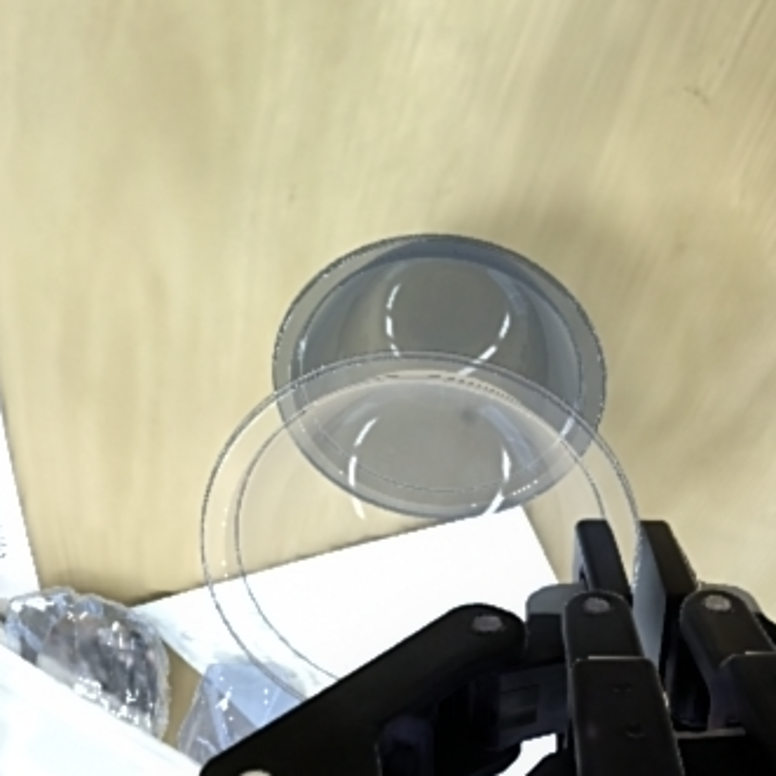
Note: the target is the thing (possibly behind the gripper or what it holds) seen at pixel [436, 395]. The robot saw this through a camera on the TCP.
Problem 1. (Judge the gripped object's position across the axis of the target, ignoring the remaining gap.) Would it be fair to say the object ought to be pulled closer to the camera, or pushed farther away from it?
pulled

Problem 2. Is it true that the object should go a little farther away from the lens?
No

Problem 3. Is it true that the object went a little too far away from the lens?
Yes

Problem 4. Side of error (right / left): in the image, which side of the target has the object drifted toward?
Right

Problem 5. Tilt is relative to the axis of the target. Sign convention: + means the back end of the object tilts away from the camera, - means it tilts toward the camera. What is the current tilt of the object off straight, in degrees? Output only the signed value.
-15

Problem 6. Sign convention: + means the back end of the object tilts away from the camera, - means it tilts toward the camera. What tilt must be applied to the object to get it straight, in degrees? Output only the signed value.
+15

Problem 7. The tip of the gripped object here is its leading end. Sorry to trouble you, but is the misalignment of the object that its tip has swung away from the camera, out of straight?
Yes
